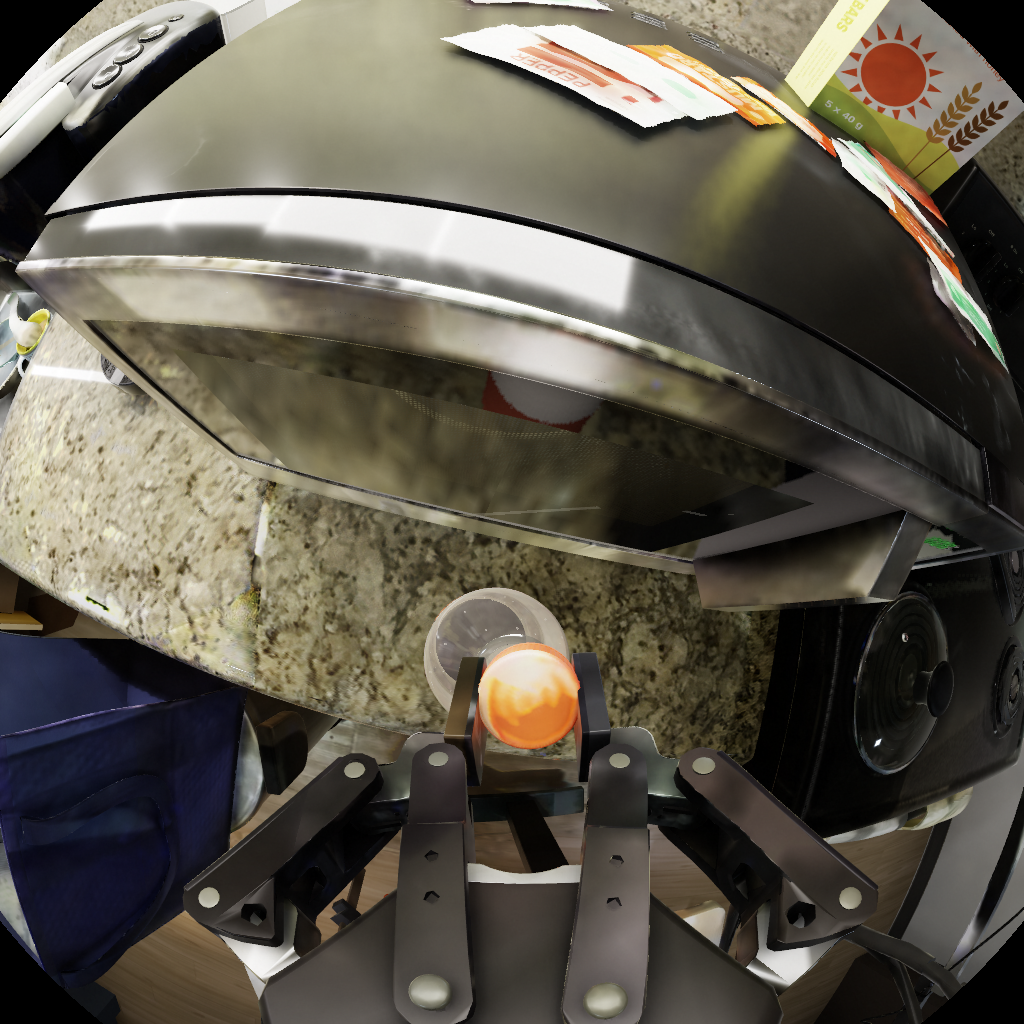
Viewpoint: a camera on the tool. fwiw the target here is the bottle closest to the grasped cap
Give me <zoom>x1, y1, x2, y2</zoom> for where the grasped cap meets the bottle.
<zoom>430, 600, 610, 780</zoom>
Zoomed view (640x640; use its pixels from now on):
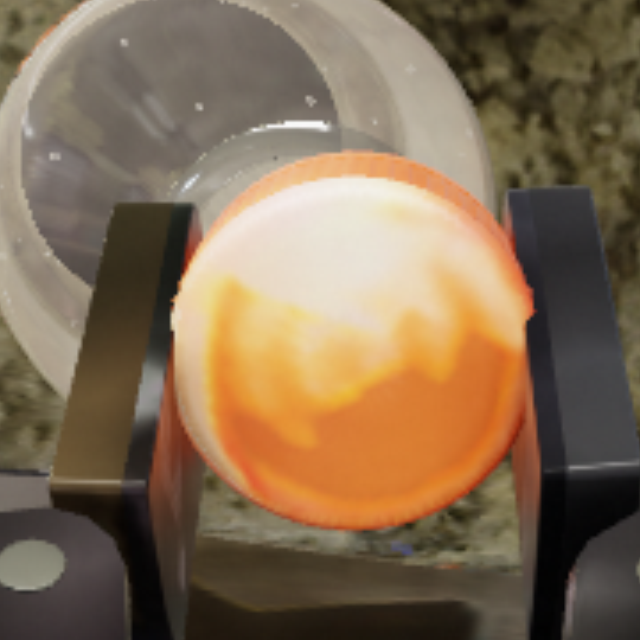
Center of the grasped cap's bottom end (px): (355, 318)
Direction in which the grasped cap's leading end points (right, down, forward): [0.05, 0.20, 0.98]

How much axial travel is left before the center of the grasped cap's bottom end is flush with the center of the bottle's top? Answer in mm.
Can't tell exactly when looking along the axis: about 13 to 30 mm. A look from the side would settle it.

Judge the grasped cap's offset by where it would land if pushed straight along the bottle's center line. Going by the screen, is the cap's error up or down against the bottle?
The error is up on the screen.

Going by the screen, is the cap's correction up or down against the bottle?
The correction is down on the screen.

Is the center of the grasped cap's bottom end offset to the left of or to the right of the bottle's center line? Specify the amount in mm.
0.1 mm right
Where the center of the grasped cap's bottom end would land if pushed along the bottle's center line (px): (304, 270)
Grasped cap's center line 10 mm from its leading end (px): (354, 342)
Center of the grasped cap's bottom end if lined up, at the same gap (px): (354, 327)
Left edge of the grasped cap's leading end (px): (184, 316)
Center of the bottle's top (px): (303, 278)
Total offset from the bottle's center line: 0.8 mm
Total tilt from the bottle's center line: 11 deg
